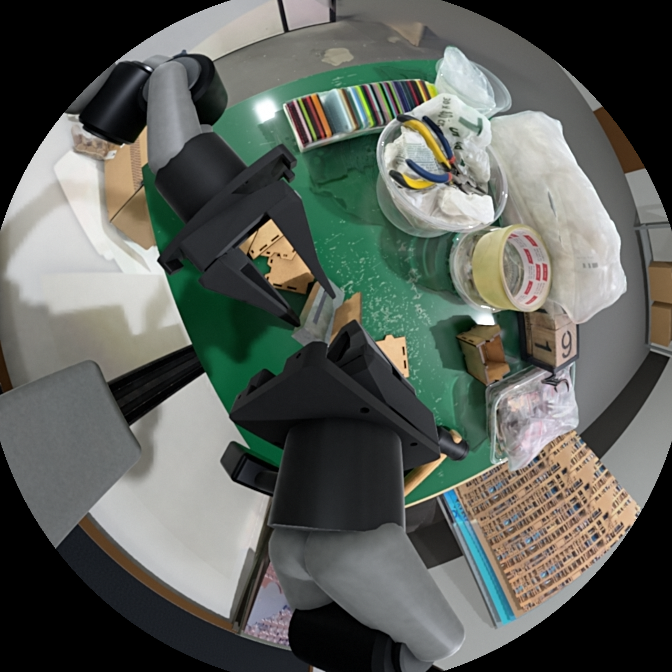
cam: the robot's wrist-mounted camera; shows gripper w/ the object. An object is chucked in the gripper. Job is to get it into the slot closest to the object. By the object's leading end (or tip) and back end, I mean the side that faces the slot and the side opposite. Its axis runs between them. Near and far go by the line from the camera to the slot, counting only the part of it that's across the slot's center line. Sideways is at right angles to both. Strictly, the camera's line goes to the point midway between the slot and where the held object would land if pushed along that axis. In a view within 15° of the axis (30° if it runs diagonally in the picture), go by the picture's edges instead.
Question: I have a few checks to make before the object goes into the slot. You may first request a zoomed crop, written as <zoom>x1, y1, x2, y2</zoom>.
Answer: <zoom>250, 260, 410, 420</zoom>
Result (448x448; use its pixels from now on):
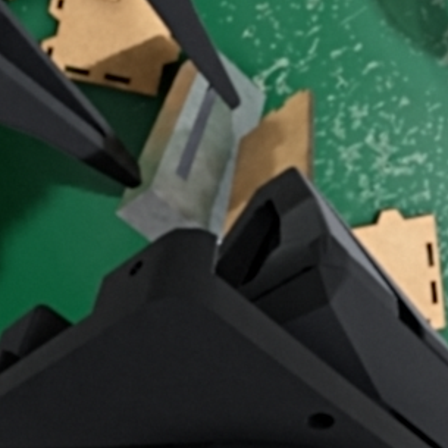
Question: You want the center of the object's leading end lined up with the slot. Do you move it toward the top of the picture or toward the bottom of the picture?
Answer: up
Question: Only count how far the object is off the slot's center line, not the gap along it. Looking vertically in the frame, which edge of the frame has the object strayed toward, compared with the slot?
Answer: The bottom edge
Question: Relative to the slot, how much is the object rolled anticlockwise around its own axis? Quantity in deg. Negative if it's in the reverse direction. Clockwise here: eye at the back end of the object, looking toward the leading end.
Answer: 0
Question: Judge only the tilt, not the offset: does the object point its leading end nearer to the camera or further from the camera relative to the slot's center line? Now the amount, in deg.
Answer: nearer, 5°
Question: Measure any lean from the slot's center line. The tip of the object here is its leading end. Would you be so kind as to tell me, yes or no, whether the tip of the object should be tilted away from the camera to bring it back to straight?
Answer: Yes
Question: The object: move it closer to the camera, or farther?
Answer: Farther
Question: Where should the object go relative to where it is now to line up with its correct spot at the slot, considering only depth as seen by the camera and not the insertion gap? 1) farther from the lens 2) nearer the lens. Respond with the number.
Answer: 1
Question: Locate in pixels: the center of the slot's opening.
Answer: x=201, y=121
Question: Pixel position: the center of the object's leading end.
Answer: x=234, y=188
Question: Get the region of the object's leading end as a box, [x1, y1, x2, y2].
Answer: [221, 138, 245, 247]
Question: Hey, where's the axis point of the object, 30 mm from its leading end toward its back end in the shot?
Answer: x=308, y=137
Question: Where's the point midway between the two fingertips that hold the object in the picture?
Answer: x=283, y=184
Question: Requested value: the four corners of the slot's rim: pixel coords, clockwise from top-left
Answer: x=213, y=71, x=222, y=79, x=186, y=182, x=175, y=172
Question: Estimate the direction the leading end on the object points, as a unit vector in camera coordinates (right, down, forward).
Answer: [-0.73, 0.48, 0.49]
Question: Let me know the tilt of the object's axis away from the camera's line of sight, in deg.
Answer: 62°
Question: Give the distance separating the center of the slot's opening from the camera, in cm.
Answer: 23.2 cm
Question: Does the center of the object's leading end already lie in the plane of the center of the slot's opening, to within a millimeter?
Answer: no
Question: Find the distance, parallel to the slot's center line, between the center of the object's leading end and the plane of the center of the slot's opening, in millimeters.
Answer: 6.5 mm
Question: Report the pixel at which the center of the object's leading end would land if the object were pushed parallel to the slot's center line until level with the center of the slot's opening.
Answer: x=220, y=197
